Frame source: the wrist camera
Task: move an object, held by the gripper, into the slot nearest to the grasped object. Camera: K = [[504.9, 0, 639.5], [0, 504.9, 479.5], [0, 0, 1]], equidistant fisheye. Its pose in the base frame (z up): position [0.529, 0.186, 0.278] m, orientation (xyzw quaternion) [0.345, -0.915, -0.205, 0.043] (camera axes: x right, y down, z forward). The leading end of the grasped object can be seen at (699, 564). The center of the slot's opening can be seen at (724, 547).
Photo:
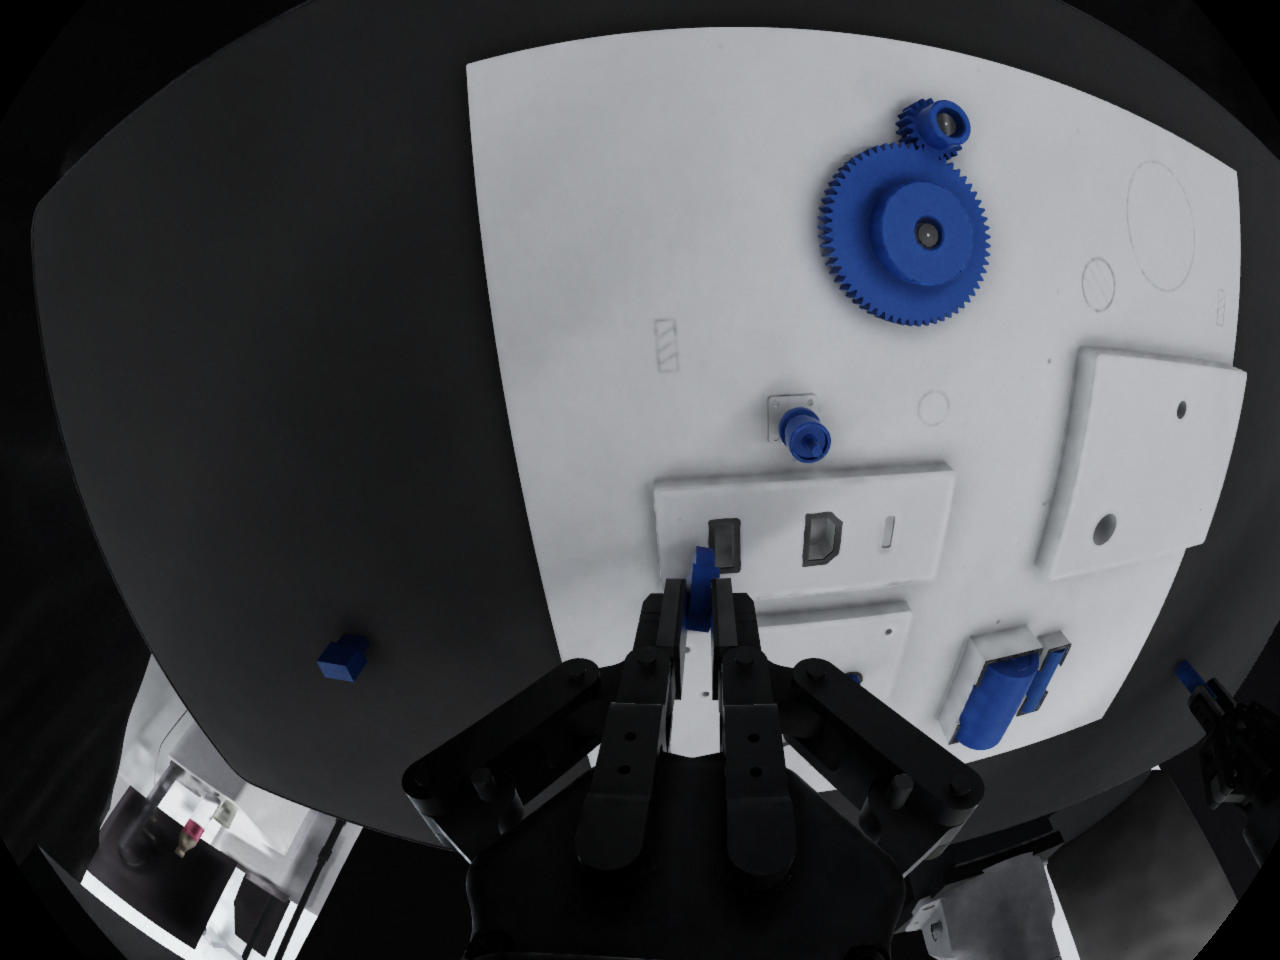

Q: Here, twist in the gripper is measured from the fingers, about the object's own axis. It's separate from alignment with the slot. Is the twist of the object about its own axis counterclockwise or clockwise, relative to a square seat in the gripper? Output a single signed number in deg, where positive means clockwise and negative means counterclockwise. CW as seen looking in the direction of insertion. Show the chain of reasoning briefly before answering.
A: Across its leading end, its midline runs from (691, 562) to (708, 565)
Square in the fingers, that would run from (691, 564) to (708, 564)
So it's rolled about 13° clockwise
So: 13
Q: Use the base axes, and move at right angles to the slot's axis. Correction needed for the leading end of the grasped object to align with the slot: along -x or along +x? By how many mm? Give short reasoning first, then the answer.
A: Move right ≈ 9.8 mm, along [-0.64, -0.77, 0.00]
Move to the far side ≈ -2.9 mm, along [-0.77, 0.64, 0.00]
x: 9.8 × -0.64 + -2.9 × -0.77 = -4.0 mm
So: -x, 4.0 mm
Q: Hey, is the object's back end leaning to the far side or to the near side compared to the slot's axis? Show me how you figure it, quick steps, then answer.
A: Leading end at (699, 564)
20 mm back along its center line: (699, 607)
If it were straight, that would be at (702, 597)
The difference has a component of 11.6 px to the far side
At about 2.33 px/mm, that's 11.6 / 2.33 = 5.0 mm
Its back end leans asin(5.0 / 20) = 14° that way, so its leading end points to the near side
So: far side
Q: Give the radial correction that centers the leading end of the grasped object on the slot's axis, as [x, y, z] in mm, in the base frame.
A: [-4.1, -9.4, 0.0]
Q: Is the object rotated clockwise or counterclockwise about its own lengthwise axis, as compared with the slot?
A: clockwise
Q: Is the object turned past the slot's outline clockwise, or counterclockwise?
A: clockwise
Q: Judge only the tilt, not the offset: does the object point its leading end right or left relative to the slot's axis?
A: right
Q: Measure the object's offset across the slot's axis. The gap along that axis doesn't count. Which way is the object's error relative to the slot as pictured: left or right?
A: Left
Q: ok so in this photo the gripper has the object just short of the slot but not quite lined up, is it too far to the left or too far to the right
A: too far to the left
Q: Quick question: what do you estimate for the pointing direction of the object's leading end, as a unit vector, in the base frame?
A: [0.14, -0.22, -0.97]
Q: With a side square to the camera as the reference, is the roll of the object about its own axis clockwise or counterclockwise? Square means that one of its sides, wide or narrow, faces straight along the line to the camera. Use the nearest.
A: clockwise
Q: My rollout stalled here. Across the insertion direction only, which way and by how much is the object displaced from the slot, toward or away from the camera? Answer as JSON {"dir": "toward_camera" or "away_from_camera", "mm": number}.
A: {"dir": "away_from_camera", "mm": 2.9}
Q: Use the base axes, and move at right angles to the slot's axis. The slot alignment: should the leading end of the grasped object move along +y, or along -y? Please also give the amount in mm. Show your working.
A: Move right ≈ 9.8 mm, along [-0.64, -0.77, 0.00]
Move to the far side ≈ -2.9 mm, along [-0.77, 0.64, 0.00]
y: 9.8 × -0.77 + -2.9 × 0.64 = -9.4 mm
So: -y, 9.4 mm
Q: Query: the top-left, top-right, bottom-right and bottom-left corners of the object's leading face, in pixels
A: (696, 545), (714, 548), (702, 581), (686, 578)
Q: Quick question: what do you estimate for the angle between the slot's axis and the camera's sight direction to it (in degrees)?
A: 32 degrees
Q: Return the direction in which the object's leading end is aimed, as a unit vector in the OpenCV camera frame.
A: [0.09, -0.63, 0.77]
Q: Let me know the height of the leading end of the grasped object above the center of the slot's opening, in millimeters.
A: 5.0 mm
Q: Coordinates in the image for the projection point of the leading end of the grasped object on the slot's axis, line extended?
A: (725, 554)
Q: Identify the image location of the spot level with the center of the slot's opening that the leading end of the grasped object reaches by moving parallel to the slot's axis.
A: (699, 556)
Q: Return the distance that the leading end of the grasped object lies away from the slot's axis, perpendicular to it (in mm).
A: 10.2 mm
